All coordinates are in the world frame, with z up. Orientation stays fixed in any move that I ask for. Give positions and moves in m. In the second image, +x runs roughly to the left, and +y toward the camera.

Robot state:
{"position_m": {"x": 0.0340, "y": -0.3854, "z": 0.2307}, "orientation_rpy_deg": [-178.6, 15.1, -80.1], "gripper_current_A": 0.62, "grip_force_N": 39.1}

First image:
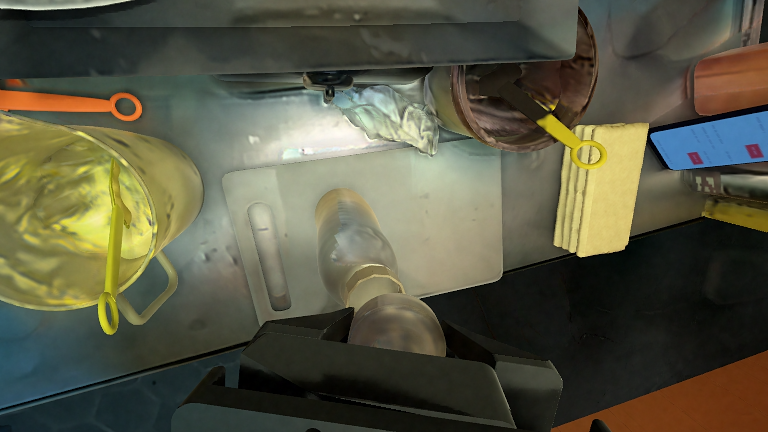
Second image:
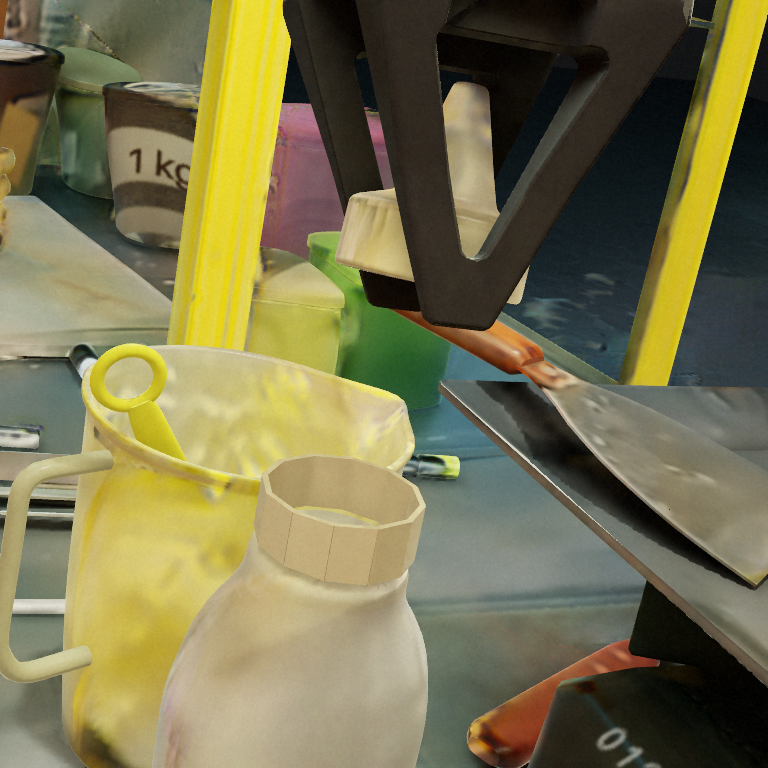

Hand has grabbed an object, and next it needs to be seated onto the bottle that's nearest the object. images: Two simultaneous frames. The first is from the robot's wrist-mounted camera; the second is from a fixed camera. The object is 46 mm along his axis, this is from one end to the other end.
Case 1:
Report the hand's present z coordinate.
0.2307 m
